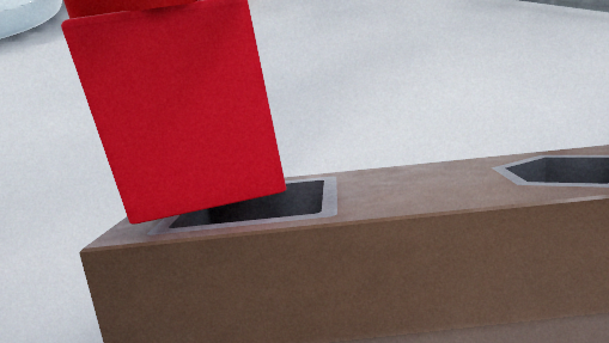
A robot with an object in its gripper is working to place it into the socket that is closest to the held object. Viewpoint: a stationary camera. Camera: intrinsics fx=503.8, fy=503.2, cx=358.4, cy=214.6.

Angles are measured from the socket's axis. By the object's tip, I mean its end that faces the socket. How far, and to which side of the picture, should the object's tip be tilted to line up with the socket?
4° to the left

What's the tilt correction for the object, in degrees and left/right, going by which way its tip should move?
4° left

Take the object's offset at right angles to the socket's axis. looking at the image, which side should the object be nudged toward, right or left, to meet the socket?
right

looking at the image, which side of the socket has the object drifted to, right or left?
left

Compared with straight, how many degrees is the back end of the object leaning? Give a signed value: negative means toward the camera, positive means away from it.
-6°

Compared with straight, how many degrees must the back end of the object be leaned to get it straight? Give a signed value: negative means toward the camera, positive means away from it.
+6°
